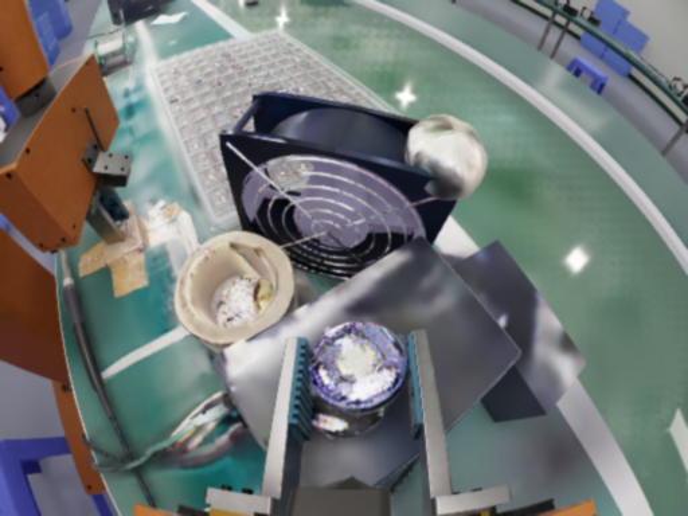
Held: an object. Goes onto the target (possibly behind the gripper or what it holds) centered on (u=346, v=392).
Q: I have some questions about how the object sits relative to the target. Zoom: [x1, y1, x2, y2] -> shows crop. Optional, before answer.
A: [270, 300, 450, 480]
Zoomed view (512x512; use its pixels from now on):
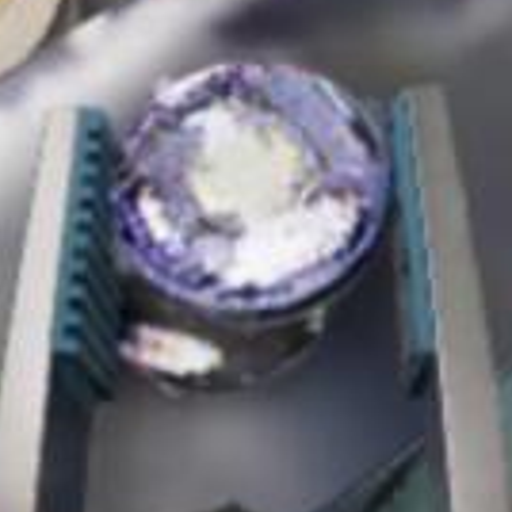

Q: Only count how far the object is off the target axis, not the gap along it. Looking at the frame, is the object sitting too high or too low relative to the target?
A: Too high

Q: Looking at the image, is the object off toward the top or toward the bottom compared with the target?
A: It's off toward the top of the image.

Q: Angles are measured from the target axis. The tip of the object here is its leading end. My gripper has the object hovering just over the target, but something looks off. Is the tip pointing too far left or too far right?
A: Too far right.

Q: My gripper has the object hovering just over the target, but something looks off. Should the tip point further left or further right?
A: Further left.

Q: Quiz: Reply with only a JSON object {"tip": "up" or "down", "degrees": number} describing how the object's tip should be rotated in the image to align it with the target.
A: {"tip": "up", "degrees": 11}

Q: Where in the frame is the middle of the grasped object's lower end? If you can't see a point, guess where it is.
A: (252, 199)

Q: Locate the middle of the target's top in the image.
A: (217, 264)

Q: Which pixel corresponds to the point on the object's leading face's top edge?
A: (252, 81)

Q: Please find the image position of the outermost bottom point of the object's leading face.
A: (252, 329)

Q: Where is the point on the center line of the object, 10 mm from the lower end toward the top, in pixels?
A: (247, 176)

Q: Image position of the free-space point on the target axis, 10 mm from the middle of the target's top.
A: (223, 257)

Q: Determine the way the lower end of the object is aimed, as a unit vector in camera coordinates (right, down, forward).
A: [0.12, 0.65, 0.75]

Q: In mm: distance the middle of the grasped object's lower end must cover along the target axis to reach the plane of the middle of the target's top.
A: Unclear when looking along the axis: probably 4 to 21 mm. A look from the side would settle it.

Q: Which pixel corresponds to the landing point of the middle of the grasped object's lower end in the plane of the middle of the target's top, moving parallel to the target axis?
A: (246, 206)

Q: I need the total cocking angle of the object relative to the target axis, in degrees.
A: 16 deg
